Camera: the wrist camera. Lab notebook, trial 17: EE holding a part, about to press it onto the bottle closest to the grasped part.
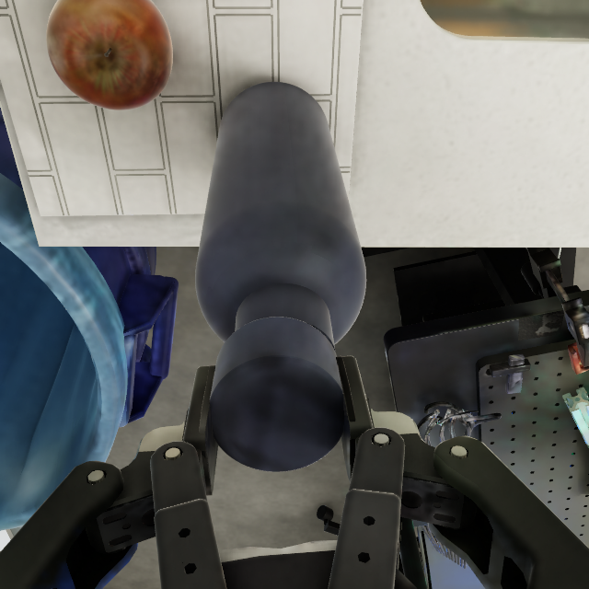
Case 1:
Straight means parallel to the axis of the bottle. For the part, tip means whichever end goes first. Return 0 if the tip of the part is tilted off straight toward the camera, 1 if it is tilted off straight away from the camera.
1

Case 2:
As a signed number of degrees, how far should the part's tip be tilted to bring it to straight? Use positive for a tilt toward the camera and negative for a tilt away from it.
+12.7°

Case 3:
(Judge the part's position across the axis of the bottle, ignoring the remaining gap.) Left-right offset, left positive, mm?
2.8 mm

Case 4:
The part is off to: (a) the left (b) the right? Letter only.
a

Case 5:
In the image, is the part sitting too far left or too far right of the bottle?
Left

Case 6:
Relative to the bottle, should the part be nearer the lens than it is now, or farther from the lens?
Farther
